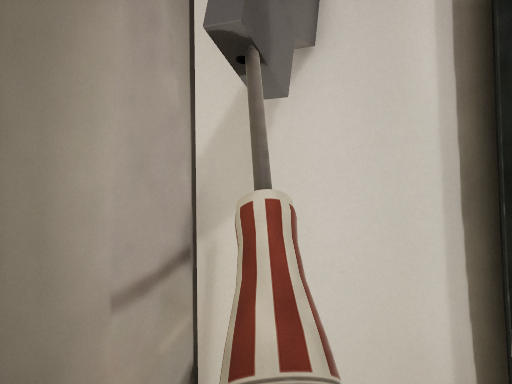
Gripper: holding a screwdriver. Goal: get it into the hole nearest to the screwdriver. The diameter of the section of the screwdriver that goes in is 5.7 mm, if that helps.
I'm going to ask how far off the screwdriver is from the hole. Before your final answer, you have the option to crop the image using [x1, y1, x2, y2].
[180, 0, 310, 130]
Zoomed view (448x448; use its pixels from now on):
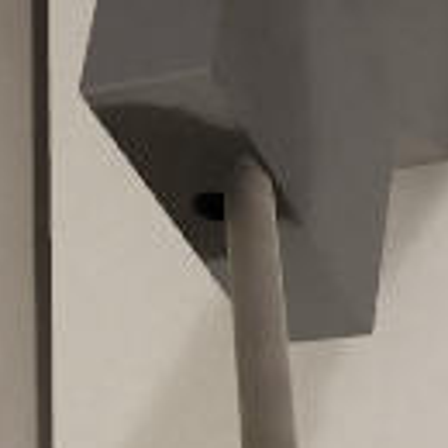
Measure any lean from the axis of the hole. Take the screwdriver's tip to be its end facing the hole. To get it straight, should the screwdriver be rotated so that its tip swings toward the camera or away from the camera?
Toward the camera
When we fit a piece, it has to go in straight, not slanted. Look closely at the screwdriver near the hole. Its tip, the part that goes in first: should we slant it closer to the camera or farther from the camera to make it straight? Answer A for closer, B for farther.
A
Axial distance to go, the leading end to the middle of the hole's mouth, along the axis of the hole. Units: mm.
1 mm
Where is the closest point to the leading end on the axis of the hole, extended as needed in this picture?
(216, 211)
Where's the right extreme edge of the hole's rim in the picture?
(242, 211)
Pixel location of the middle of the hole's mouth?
(216, 206)
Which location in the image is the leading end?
(245, 151)
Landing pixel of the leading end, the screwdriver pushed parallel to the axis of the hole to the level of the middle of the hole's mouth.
(245, 146)
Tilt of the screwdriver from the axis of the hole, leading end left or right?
left
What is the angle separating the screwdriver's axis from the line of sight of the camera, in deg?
36 degrees
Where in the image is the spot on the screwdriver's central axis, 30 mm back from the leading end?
(258, 327)
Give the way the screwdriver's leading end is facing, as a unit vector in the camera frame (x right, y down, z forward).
[-0.05, -0.81, 0.59]
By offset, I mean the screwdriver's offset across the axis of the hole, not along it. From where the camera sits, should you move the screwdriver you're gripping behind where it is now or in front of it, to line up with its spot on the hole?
Behind
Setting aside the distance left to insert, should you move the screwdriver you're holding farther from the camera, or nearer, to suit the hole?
Farther
